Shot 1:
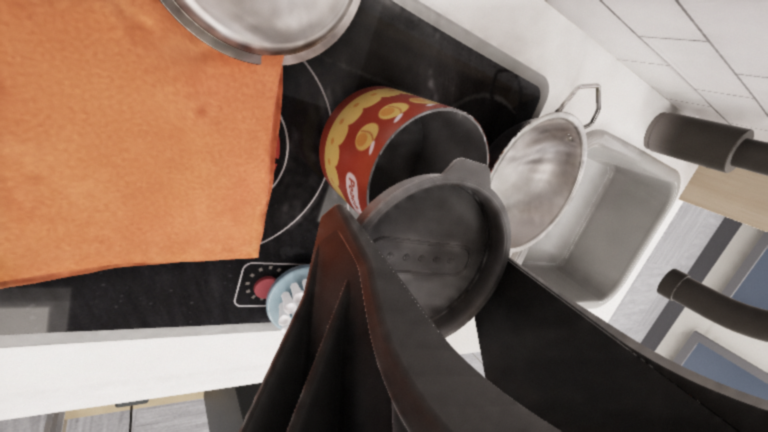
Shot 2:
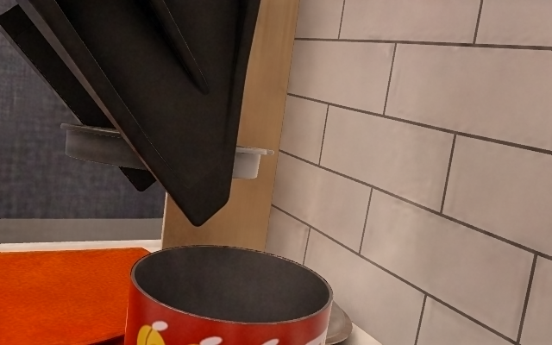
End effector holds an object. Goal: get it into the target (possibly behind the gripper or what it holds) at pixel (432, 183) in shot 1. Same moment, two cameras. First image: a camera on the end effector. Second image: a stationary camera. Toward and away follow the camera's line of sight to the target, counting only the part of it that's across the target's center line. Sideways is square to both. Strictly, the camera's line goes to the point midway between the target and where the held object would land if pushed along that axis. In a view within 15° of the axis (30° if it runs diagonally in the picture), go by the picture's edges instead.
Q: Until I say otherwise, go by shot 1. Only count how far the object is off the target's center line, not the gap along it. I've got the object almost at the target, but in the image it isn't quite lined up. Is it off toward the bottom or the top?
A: bottom
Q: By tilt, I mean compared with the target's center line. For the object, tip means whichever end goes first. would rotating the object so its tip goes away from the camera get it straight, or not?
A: no
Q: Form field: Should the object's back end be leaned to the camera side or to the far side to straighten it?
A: The back end should be leaned 7° to the far side.
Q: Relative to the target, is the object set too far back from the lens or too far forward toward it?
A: Too far forward toward the lens, 13 mm.
